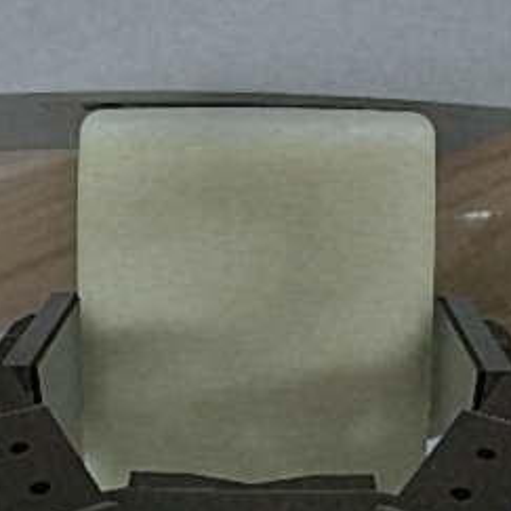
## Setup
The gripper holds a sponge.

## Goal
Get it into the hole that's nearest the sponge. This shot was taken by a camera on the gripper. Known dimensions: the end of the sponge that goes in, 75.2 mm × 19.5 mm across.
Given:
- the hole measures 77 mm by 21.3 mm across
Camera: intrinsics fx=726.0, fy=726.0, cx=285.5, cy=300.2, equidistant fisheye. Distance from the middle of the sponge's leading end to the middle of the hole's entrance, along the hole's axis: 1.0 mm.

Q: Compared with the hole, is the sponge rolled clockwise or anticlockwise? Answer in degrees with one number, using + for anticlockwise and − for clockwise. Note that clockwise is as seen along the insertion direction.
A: 7
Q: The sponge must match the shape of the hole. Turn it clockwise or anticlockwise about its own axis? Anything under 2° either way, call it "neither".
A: Clockwise
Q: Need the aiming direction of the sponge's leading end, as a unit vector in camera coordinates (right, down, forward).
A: [0.01, -1.00, -0.06]
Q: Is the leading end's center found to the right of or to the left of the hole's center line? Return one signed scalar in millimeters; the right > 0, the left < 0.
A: 0.7
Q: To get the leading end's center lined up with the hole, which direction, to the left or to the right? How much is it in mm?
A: 0.7 mm left
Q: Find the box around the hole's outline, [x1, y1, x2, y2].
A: [81, 102, 426, 129]
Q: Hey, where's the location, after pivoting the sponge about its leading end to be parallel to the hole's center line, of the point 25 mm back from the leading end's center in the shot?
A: [263, 230]
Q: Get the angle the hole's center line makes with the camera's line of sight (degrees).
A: 78
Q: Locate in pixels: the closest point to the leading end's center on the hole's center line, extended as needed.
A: [261, 119]
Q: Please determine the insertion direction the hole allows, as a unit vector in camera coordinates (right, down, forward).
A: [0.00, -1.00, -0.04]
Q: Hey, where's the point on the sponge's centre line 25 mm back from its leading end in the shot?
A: [262, 230]
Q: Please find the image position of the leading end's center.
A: [264, 111]
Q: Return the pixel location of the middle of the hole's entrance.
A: [261, 115]
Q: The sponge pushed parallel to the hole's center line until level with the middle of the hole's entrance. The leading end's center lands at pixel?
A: [264, 107]
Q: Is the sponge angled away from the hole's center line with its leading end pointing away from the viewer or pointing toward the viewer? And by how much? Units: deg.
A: 1° toward
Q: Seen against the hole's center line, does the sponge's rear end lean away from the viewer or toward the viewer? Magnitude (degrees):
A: 1° away
